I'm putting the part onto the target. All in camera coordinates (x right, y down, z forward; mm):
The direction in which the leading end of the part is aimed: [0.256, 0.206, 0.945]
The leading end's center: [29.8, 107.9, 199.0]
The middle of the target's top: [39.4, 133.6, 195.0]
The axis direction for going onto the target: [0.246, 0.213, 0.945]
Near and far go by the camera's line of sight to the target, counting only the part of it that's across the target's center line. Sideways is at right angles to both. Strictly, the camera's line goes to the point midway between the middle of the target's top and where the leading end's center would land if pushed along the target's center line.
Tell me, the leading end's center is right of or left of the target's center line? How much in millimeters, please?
Left, 15.4 mm

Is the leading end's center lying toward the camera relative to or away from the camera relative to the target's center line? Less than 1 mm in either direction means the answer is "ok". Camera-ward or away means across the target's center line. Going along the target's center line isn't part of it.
Toward

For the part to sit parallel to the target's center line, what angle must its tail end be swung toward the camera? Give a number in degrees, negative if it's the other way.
1

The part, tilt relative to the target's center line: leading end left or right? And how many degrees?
0°
